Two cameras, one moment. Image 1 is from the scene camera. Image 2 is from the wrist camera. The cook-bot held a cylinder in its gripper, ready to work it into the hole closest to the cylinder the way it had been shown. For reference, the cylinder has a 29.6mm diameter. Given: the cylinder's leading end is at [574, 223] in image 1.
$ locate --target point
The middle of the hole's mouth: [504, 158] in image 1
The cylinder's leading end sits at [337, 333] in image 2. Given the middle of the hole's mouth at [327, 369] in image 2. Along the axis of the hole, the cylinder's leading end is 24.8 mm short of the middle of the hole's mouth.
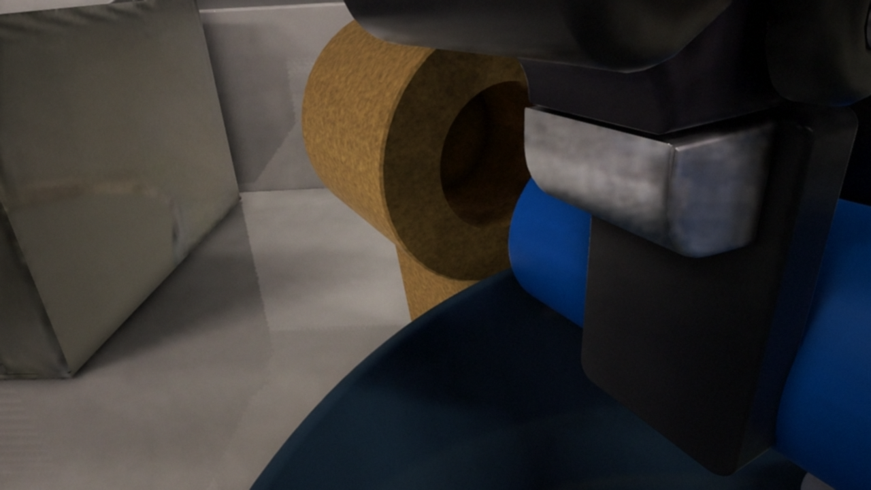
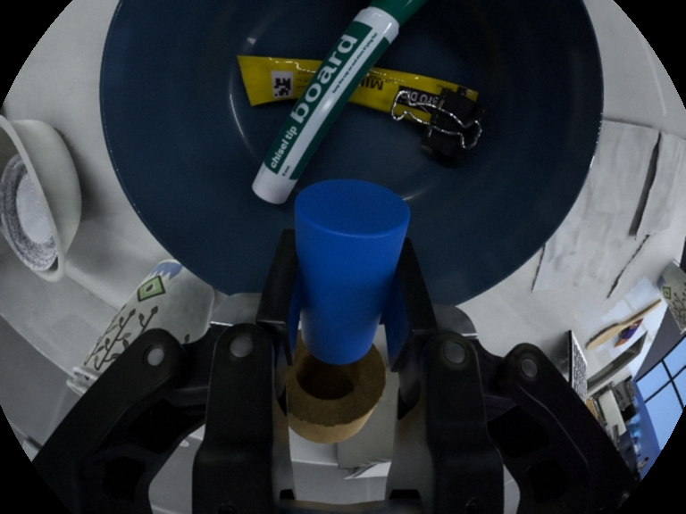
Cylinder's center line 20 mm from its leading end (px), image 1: [669, 263]
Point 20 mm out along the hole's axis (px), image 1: [570, 184]
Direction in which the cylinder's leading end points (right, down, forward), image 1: [-0.50, -0.33, 0.80]
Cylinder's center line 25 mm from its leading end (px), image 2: [342, 294]
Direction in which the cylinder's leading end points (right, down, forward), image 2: [-0.08, 0.76, 0.65]
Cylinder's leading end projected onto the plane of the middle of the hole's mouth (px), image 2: [334, 361]
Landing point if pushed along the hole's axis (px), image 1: [493, 184]

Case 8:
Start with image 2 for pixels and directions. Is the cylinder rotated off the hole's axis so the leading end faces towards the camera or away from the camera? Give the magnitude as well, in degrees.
2 deg away

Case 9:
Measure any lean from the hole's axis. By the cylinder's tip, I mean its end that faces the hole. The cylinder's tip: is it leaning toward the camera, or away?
away
